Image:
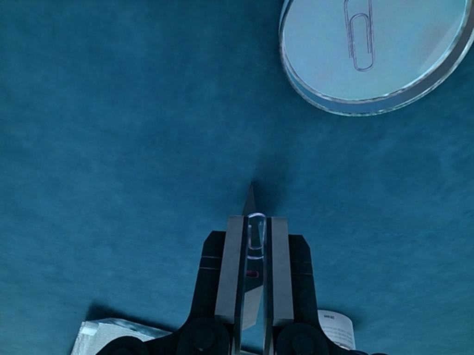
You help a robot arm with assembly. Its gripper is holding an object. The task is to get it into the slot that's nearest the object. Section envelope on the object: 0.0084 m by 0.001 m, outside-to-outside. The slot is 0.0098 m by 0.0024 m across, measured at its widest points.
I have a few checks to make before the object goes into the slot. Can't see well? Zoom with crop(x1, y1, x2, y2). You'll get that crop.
crop(200, 200, 300, 300)
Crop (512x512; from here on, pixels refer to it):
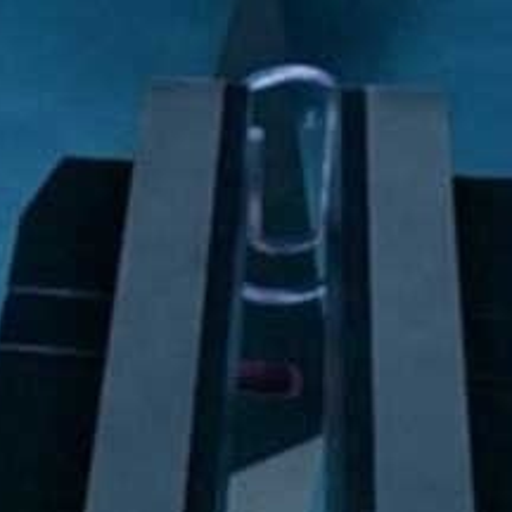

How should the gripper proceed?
Swing the object's tail end 3° right, pivoting on its leading end. Twist it 9° clockwise, as seen from its tail end. Move the object 3.2 mm left and 0.9 mm towards the camera. Then slide it straight in.

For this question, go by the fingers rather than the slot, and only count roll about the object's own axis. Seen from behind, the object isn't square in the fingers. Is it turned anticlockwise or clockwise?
anticlockwise

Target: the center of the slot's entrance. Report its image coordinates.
[231, 376]

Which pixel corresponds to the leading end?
[284, 299]

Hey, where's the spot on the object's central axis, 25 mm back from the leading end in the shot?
[293, 102]

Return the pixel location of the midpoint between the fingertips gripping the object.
[287, 255]

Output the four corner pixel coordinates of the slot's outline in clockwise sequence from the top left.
[171, 356], [294, 368], [293, 395], [168, 384]

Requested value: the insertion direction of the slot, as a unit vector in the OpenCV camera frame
[-0.04, 0.68, 0.73]

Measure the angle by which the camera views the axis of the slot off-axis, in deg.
28°

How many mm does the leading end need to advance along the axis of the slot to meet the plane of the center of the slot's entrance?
11.1 mm

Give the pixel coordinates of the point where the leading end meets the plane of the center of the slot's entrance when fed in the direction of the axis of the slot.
[273, 371]
